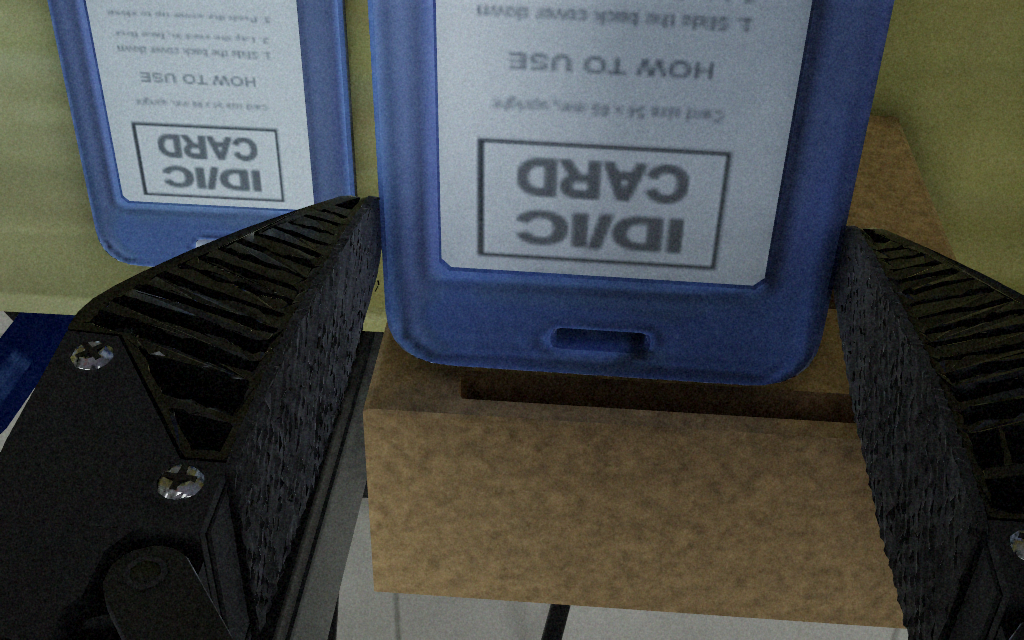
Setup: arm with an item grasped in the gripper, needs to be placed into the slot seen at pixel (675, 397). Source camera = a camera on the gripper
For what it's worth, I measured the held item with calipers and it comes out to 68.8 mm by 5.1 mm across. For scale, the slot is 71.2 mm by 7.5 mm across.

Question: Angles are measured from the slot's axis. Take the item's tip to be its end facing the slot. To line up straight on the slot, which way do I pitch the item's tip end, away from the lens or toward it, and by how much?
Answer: Toward the lens, 2°
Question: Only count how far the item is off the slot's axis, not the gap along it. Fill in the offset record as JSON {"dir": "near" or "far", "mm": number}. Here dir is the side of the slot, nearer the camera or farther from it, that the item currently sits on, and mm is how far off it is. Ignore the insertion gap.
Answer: {"dir": "far", "mm": 1.0}
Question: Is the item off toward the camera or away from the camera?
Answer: away from the camera
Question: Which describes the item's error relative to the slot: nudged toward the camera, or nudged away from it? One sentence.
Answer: It's nudged away from the camera.
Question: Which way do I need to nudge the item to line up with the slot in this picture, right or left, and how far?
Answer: Right, 13.1 mm
